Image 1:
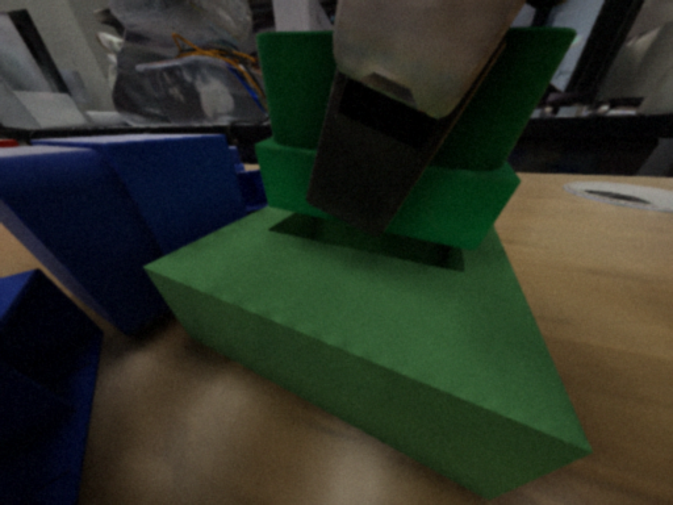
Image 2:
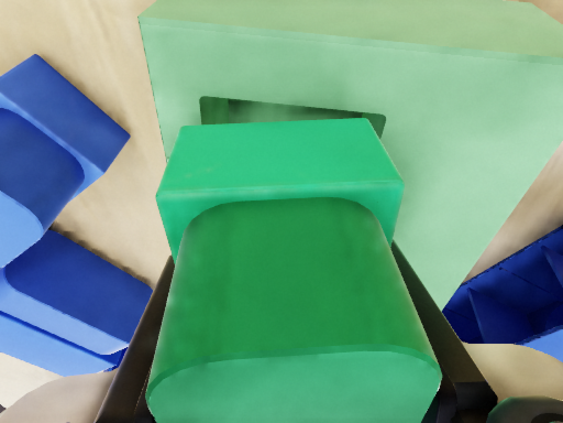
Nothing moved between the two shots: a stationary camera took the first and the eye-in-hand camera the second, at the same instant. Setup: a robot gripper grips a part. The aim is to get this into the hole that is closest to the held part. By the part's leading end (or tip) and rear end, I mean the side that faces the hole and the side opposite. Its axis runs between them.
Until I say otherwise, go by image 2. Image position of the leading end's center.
(279, 257)

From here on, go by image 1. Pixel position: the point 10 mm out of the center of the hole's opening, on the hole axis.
(365, 200)

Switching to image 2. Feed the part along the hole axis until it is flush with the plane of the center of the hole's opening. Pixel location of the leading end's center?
(283, 224)

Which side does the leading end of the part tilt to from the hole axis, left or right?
Left

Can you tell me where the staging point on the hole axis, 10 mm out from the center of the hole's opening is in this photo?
(277, 263)

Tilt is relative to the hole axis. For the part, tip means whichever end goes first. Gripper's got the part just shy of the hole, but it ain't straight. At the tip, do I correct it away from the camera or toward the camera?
Toward

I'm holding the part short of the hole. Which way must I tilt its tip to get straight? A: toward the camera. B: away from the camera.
A

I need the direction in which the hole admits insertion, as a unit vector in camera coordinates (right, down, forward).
[0.09, -0.69, 0.72]

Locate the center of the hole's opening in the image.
(281, 230)

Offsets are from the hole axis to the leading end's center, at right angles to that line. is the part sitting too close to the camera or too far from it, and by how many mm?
too close to the camera, 2.0 mm

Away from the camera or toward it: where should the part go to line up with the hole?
Away from it

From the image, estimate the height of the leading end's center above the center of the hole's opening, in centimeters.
0.98

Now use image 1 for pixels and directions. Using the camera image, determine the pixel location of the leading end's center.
(370, 201)

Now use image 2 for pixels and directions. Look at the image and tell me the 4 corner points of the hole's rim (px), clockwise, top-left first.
(198, 95), (387, 114), (329, 309), (219, 297)

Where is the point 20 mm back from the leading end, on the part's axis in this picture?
(285, 340)

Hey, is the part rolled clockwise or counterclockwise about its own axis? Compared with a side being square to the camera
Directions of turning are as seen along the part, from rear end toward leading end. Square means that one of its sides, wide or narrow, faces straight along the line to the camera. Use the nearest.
Clockwise

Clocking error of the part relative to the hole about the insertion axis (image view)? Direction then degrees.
CCW 5 deg

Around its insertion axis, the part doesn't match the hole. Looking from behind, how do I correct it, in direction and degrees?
Clockwise by 5°

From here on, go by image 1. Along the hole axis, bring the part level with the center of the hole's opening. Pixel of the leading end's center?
(368, 227)

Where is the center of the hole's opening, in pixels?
(364, 226)
